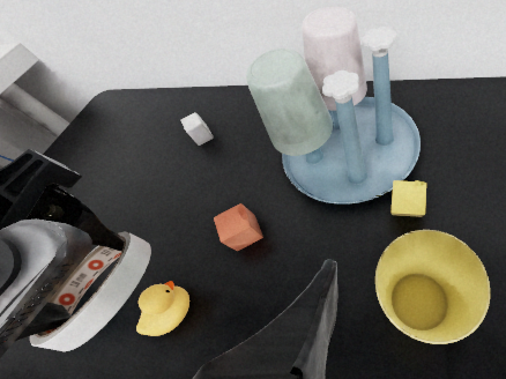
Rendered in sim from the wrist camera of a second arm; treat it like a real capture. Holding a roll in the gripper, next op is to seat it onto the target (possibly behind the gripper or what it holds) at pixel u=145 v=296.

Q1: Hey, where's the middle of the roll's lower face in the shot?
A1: (107,289)

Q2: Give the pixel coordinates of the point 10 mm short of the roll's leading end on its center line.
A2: (94,284)

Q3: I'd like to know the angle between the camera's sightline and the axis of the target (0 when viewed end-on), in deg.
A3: 45

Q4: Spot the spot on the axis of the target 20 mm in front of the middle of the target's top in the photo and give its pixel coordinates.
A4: (127,292)

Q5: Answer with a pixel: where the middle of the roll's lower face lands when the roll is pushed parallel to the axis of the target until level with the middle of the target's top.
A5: (146,298)

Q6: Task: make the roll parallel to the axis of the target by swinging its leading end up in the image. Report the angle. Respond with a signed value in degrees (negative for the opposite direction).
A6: 7

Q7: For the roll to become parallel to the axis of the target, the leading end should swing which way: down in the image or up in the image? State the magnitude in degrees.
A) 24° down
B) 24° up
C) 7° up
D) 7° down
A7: C

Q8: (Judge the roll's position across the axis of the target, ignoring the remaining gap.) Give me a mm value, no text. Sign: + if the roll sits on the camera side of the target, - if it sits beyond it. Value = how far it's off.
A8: 2.1

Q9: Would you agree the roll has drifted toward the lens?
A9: Yes

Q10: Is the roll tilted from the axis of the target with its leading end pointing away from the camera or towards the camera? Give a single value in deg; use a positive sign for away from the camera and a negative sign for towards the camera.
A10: -20

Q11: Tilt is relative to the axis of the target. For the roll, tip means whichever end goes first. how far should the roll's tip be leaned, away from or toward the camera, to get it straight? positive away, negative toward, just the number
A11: +20°
